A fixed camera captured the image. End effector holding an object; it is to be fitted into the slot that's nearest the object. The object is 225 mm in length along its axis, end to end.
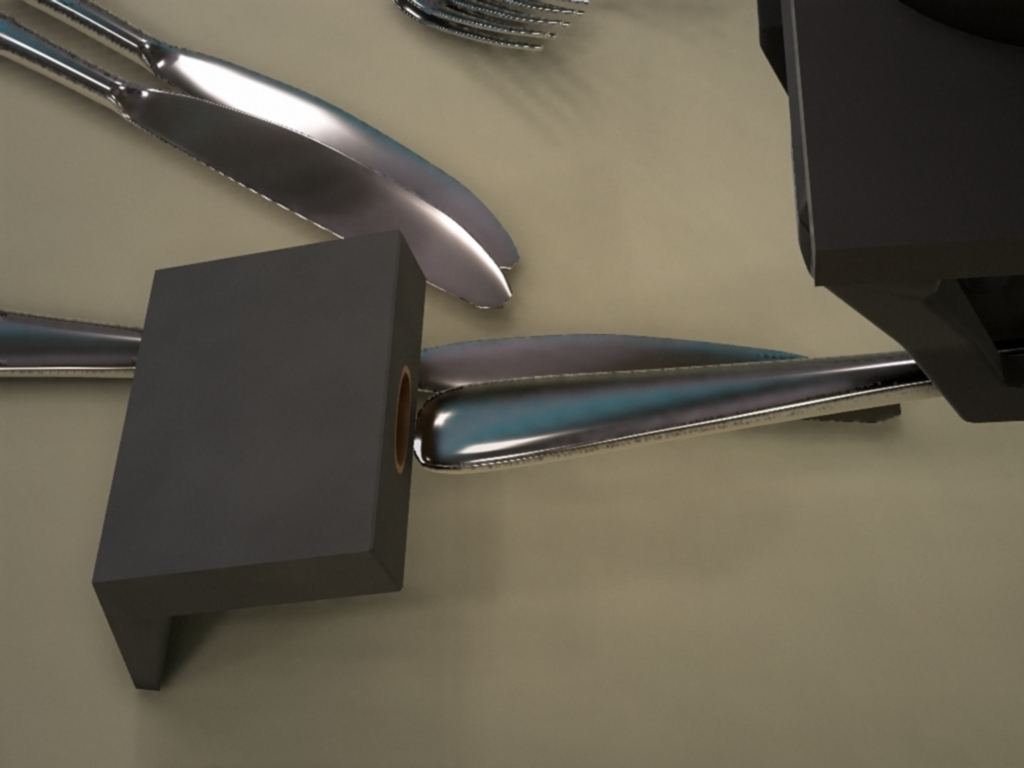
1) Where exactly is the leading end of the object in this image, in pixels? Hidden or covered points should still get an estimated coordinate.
[416, 433]
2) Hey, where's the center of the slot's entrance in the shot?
[403, 418]
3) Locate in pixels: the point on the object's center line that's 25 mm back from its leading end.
[552, 417]
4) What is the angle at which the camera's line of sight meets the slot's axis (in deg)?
71.7°
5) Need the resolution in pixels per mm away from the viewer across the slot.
1.8
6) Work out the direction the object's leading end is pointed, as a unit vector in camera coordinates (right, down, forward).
[-0.96, 0.12, 0.25]
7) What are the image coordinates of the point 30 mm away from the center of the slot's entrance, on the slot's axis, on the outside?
[568, 395]
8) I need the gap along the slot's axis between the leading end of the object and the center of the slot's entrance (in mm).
0.9 mm
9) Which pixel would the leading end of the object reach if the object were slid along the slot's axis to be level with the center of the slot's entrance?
[411, 434]
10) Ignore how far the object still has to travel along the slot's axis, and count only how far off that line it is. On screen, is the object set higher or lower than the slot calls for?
lower
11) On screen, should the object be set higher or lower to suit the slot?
higher
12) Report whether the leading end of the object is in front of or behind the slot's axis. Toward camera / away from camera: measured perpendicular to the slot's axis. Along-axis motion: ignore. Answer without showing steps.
behind
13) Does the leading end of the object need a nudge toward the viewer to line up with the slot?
yes
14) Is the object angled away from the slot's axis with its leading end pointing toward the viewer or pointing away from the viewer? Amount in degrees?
away, 0.1°
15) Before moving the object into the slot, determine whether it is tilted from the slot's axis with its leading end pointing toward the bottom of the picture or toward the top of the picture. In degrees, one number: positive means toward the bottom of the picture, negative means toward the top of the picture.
-0.8
